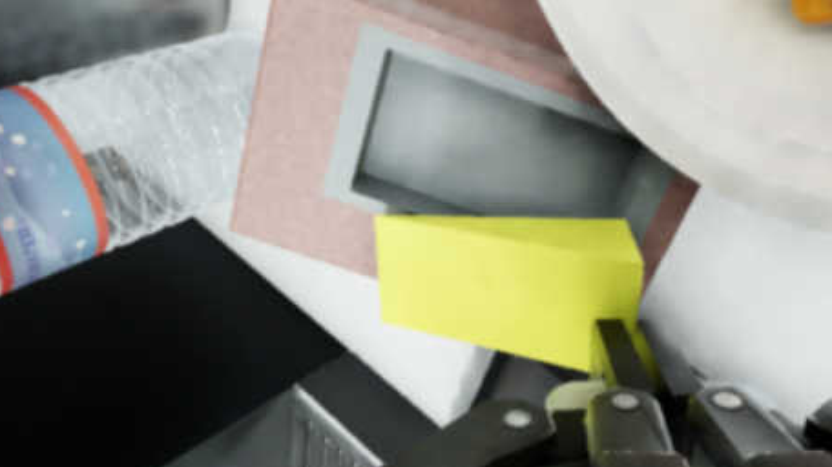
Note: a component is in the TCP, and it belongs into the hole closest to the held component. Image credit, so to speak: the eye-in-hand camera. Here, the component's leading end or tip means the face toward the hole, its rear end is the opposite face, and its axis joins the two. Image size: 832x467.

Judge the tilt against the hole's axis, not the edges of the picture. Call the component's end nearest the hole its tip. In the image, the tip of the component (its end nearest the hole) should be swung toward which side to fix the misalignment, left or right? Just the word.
right
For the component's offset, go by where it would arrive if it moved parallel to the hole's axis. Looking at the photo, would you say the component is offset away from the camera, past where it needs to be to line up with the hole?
Yes
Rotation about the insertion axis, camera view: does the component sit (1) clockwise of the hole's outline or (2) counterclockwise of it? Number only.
2
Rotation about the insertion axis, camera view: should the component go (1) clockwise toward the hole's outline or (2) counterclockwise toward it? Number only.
1
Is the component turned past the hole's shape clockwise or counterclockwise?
counterclockwise
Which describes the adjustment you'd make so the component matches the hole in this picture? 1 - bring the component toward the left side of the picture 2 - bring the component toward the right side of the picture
1
